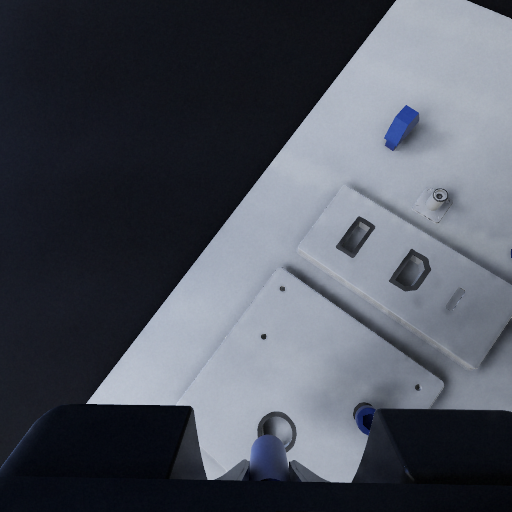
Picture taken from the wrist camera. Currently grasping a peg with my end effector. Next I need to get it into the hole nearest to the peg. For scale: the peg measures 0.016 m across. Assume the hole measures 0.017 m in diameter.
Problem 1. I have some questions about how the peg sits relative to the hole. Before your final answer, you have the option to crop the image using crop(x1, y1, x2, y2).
crop(210, 400, 320, 510)
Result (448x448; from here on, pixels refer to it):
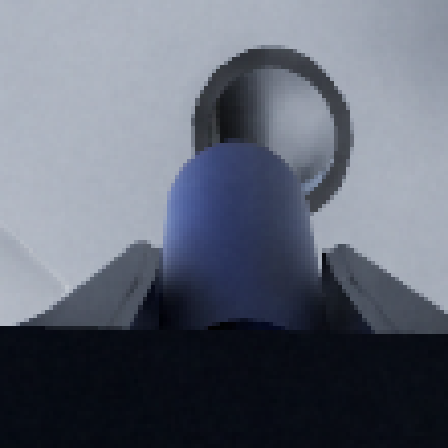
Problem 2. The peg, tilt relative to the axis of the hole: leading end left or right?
Left
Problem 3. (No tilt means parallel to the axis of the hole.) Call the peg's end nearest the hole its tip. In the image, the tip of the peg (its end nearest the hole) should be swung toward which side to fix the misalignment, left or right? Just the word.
right
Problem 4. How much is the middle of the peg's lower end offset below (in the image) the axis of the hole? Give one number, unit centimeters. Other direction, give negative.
0.06
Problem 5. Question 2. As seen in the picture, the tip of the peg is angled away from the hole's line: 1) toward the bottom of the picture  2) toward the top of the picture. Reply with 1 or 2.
2
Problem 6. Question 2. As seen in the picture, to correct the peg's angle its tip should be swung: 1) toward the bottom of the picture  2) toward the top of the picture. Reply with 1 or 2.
1
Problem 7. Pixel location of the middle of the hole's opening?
[272, 135]
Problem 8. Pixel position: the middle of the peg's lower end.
[236, 215]
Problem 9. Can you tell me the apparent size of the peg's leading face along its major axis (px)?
154 px
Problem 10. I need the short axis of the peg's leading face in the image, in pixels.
142 px
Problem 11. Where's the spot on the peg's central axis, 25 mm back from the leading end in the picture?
[240, 307]
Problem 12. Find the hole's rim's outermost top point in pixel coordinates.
[271, 67]
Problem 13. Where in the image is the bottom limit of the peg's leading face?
[237, 293]
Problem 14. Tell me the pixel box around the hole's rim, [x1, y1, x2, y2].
[209, 67, 335, 204]
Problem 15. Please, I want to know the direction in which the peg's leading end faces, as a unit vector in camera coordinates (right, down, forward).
[0.02, 0.17, 0.99]
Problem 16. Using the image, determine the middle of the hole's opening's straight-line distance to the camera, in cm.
22.8 cm
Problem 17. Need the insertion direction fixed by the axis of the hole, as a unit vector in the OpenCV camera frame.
[0.16, 0.23, 0.96]
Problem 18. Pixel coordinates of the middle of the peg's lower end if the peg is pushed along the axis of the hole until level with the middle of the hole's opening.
[271, 140]
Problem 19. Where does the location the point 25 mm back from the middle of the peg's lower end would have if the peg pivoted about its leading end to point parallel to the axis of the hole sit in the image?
[203, 288]
